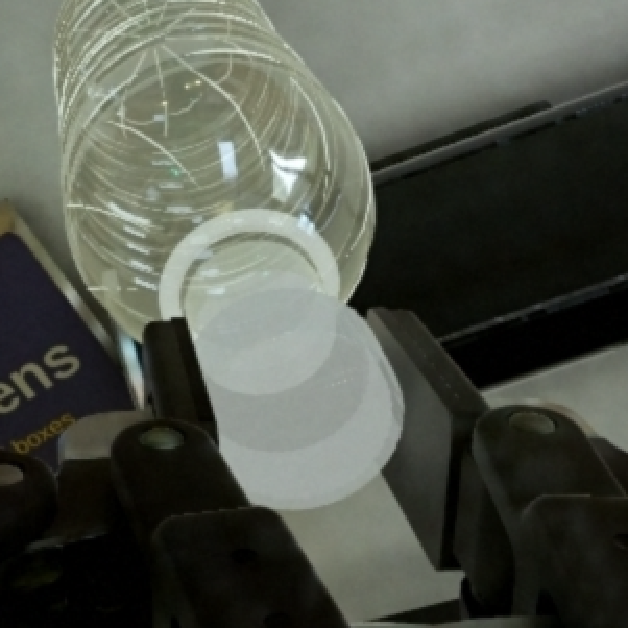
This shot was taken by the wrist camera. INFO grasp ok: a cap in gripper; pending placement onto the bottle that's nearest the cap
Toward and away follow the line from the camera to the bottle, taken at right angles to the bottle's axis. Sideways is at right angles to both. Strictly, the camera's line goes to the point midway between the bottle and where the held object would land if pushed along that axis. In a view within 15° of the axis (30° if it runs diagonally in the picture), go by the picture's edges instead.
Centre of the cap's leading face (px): [282, 377]
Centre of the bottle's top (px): [264, 334]
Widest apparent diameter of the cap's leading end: 201 px
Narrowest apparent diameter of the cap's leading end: 173 px
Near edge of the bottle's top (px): [242, 274]
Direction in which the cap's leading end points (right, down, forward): [-0.02, -0.38, 0.93]
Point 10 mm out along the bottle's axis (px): [276, 366]
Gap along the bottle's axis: 20.8 mm
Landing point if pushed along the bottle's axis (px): [256, 309]
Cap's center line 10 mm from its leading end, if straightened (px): [296, 415]
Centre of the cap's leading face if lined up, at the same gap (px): [291, 404]
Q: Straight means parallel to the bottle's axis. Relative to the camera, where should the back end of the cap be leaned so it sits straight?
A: Away from the camera
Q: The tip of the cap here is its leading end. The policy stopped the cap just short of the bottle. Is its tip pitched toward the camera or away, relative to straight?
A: Its tip is pitched away from the camera.
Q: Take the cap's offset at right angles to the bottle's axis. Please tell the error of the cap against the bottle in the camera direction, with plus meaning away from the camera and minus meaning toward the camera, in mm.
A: -5.1 mm
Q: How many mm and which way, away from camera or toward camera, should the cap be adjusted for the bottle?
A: 5.1 mm away from the camera.
